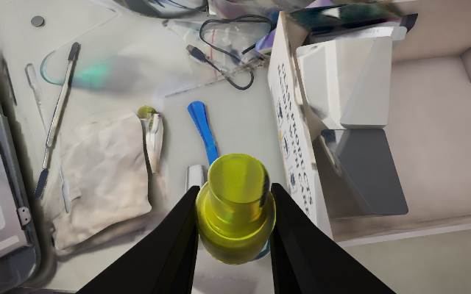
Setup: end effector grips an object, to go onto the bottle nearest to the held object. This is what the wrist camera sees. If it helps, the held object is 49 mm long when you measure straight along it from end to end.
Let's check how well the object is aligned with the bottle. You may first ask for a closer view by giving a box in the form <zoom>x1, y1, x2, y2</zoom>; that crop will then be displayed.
<zoom>130, 114, 310, 294</zoom>
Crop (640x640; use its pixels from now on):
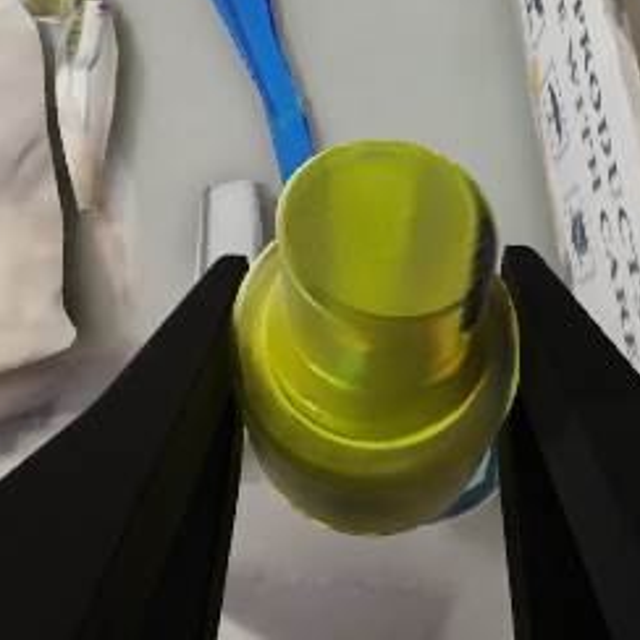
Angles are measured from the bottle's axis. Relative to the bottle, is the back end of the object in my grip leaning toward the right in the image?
Yes
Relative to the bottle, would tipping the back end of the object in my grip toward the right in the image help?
No
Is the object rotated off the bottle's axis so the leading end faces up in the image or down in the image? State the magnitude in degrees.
down, 15.1°
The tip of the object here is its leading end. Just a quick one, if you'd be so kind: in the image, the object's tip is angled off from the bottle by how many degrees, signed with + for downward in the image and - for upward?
+15.1°
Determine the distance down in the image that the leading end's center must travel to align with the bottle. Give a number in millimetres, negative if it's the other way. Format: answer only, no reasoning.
3.6
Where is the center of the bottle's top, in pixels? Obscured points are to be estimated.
(424, 432)
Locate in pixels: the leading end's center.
(367, 404)
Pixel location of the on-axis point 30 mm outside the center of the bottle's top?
(439, 438)
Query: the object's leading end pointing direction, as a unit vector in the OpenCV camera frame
[-0.04, 0.52, 0.86]
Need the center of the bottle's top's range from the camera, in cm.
14.8 cm
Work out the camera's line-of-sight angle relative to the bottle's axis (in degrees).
3.6°
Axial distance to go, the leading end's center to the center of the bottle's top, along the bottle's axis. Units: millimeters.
Hard to tell when looking along the axis: probably 18 to 34 mm. A side view would help.
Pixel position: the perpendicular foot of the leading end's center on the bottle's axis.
(437, 437)
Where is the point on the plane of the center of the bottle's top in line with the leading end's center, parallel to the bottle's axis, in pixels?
(366, 405)
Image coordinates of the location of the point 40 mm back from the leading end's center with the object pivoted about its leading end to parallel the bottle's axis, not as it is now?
(369, 403)
